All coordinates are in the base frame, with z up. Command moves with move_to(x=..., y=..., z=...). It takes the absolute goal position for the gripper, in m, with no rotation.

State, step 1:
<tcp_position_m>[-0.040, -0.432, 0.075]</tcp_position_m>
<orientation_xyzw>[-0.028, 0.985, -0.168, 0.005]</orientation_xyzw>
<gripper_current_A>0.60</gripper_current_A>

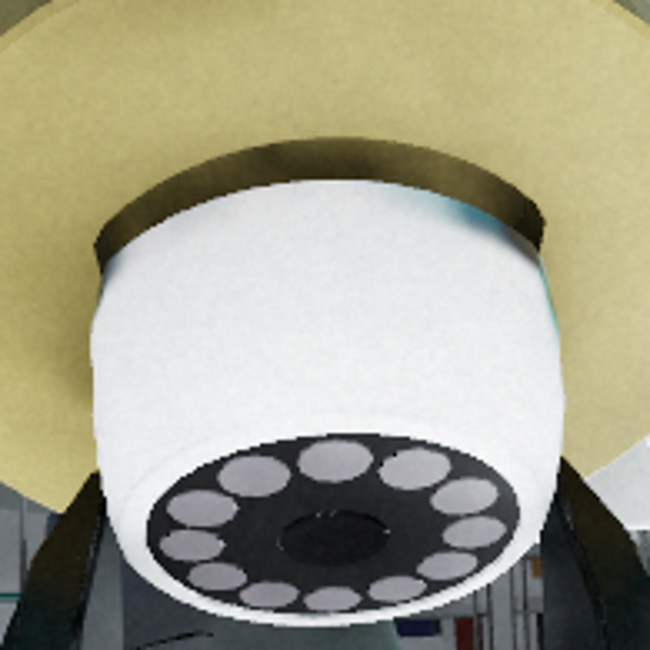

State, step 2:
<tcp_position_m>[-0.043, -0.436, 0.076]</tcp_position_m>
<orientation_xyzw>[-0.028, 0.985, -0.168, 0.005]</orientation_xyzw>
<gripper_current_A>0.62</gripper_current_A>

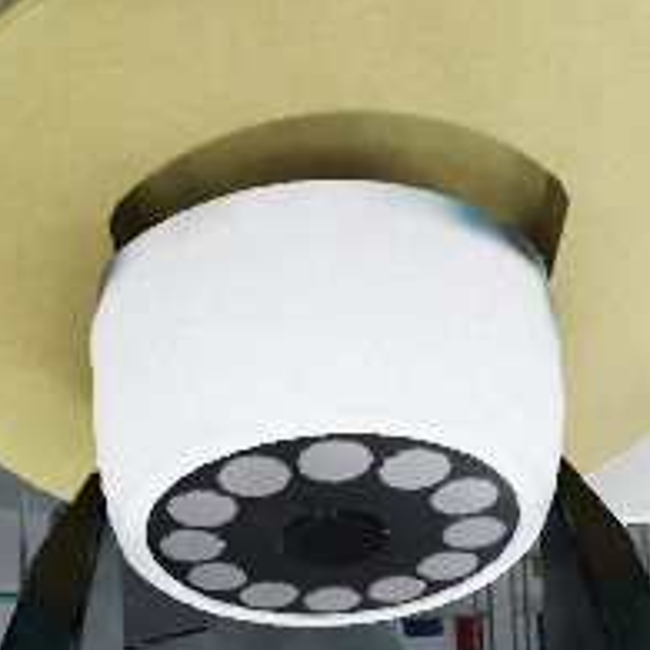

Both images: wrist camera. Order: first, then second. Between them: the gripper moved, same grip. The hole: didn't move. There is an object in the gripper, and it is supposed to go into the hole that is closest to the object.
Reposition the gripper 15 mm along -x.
move_to(x=-0.058, y=-0.436, z=0.076)
